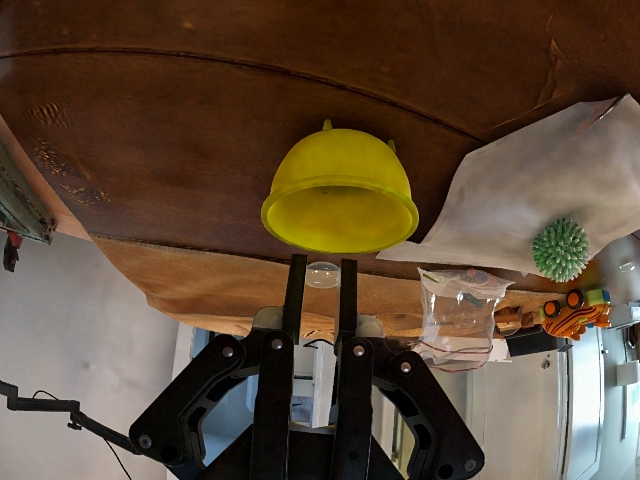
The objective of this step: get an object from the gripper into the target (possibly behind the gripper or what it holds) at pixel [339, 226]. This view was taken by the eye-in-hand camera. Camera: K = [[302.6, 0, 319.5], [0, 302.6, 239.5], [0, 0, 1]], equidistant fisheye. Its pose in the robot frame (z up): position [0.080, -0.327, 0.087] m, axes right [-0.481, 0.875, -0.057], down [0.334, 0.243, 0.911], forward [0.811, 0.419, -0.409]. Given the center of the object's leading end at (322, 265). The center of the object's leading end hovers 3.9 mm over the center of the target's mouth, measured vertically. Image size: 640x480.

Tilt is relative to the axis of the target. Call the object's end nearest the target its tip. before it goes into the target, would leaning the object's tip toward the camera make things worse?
no
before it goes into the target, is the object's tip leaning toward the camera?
no
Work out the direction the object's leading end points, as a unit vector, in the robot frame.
[0.15, 0.07, -0.99]
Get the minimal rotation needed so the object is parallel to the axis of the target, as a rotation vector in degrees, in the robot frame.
[-4, 9, 0]
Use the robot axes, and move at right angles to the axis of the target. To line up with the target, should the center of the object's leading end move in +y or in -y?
-y
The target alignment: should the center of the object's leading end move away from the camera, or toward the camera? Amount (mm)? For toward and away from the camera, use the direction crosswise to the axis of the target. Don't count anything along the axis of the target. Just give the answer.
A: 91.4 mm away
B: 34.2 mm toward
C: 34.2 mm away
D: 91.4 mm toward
B
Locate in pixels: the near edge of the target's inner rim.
(343, 185)
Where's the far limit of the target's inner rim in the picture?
(336, 253)
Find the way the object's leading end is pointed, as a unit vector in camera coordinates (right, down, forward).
[0.04, -0.83, 0.56]
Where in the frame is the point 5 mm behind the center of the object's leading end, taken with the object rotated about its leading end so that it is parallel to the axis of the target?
(322, 275)
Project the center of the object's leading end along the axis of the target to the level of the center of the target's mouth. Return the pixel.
(323, 258)
